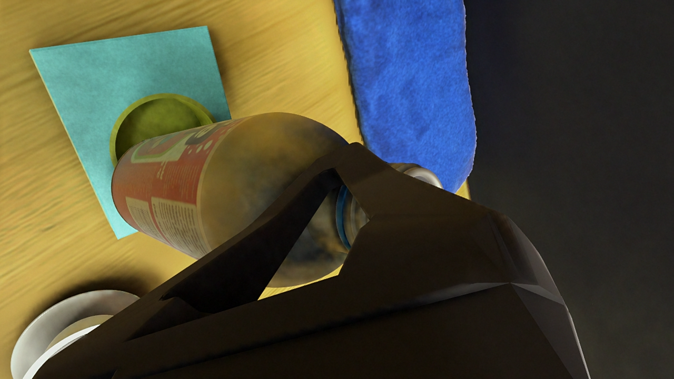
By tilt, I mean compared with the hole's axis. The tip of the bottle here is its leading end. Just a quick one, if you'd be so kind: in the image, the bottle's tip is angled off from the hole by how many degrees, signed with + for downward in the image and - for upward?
+11°
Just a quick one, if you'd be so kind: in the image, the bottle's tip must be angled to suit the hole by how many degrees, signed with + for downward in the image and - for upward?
-11°
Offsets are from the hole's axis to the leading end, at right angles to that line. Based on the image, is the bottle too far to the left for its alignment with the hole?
Yes
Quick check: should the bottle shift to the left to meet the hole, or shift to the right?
It should shift to the right.
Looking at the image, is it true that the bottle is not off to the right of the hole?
Yes
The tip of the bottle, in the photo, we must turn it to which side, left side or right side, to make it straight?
right
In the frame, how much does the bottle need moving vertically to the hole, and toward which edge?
19.5 mm, toward the top edge
